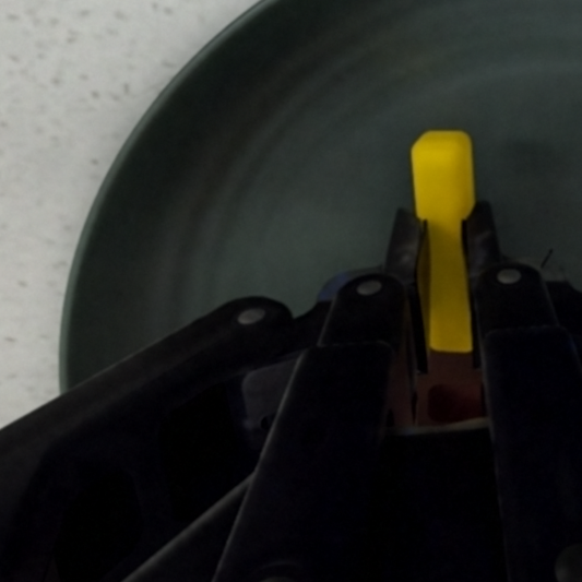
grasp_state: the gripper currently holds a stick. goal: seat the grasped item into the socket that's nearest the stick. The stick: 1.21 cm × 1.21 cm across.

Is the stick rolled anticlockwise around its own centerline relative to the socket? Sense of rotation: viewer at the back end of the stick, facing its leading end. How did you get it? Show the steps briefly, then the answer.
Across its leading end, its midline runs from (433, 340) to (478, 342)
Matched to the socket, that would run from (432, 343) to (478, 339)
So it's rolled about 14° clockwise
Answer: No

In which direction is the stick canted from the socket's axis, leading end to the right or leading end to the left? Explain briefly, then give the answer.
Leading end at (455, 341)
50 mm back along its center line: (442, 147)
If it were straight, that would be at (464, 145)
The difference has a component of 22.4 px to the left
At about 4.44 px/mm, that's 22.4 / 4.44 = 5.0 mm
Its back end leans asin(5.0 / 50) = 6° that way, so its leading end points to the right
Answer: Right

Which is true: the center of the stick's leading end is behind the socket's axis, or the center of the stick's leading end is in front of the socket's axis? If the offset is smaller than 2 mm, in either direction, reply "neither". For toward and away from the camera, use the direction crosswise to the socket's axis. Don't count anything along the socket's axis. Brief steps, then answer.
Leading end at (455, 341), socket at (456, 402)
Gap along the axis ≈ 13.1 mm
Pushed straight in, it lands at (453, 388)
Its miss has a component of 14.1 px away from the viewer
Scale that way ≈ 2.67 px/mm
Offset = 14.1 / 2.67 = 5.3 mm
Answer: Behind

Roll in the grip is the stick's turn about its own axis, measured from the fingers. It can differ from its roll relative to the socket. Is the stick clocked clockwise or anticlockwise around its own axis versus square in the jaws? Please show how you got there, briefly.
Across its leading end, its midline runs from (433, 340) to (478, 342)
Square in the fingers, that would run from (432, 343) to (478, 339)
So it's rolled about 13° clockwise
Answer: Clockwise

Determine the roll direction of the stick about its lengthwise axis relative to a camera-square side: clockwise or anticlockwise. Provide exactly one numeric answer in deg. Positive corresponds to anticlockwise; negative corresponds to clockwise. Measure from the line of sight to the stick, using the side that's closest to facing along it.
-15

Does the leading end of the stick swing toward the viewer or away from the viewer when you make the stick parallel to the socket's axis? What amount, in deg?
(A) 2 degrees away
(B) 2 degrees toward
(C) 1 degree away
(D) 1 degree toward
B

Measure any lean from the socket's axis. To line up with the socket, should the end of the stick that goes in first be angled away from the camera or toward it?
toward

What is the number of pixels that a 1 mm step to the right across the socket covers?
4.1
